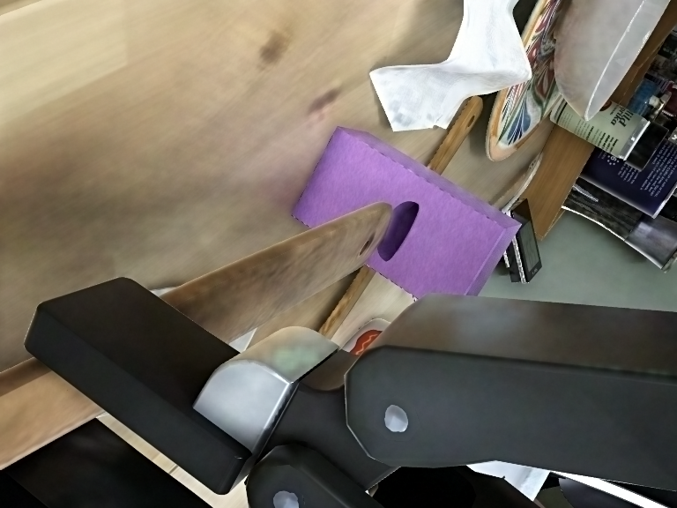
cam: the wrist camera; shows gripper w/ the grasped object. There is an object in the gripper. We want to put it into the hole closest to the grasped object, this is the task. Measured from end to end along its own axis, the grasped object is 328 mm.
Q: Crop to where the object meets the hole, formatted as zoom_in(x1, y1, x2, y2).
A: zoom_in(210, 60, 530, 380)
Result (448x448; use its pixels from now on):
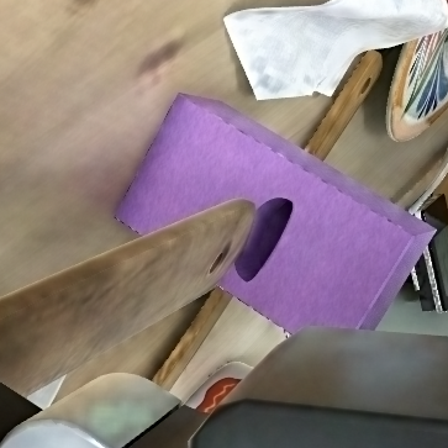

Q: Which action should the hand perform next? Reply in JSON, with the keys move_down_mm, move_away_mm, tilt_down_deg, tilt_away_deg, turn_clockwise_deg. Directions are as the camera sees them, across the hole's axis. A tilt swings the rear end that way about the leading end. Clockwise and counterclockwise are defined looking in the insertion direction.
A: {"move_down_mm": 1.1, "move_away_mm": 7.5, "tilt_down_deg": -5, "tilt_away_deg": 2, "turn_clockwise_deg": 0}

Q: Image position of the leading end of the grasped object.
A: (228,238)

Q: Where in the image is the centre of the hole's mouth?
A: (260,236)

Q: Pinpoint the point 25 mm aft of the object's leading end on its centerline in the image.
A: (197,252)

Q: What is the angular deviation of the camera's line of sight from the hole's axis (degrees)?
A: 19

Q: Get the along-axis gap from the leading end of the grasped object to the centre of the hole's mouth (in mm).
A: 47.8

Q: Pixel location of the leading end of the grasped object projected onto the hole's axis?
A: (202,246)

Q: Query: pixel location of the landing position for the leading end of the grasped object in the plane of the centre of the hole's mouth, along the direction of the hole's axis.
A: (282,229)
